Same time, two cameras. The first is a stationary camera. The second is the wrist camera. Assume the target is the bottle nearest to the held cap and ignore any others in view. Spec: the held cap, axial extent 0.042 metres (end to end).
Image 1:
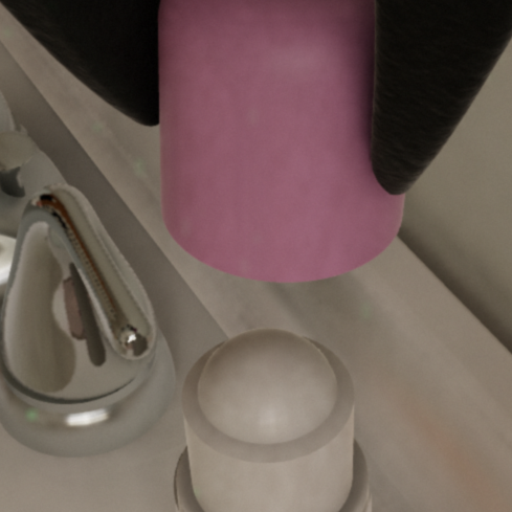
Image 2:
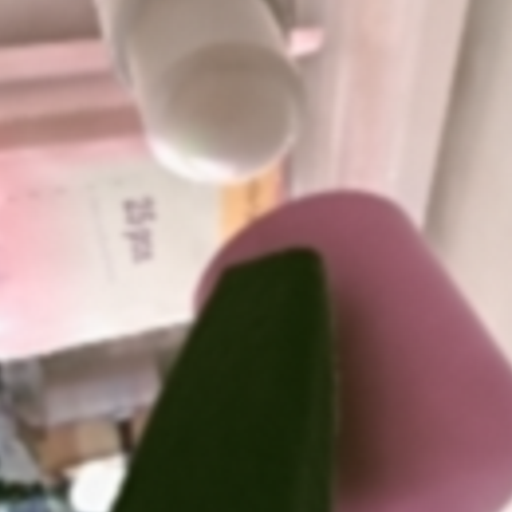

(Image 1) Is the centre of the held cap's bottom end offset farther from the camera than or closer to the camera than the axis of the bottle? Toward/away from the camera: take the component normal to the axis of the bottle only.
Farther
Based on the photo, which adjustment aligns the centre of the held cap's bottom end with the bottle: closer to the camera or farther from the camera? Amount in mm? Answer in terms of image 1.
1.1 mm closer
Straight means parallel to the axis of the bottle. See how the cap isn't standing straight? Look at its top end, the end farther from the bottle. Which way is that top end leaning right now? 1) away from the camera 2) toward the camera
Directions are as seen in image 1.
1
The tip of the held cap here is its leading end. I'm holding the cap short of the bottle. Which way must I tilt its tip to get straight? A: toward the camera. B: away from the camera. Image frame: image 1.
B
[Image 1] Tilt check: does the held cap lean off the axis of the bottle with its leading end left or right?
Left
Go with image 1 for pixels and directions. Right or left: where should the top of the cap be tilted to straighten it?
left
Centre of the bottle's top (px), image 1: [265, 351]
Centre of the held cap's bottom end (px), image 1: [281, 206]
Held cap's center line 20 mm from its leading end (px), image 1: [286, 93]
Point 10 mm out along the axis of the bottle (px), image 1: [263, 310]
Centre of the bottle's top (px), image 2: [241, 156]
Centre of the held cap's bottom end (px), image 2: [309, 286]
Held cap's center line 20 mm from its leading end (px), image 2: [363, 387]
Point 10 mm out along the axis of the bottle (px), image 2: [254, 194]
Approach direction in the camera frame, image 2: [-0.27, -0.75, 0.60]
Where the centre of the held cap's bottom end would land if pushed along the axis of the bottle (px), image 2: [261, 156]
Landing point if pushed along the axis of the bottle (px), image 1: [286, 345]
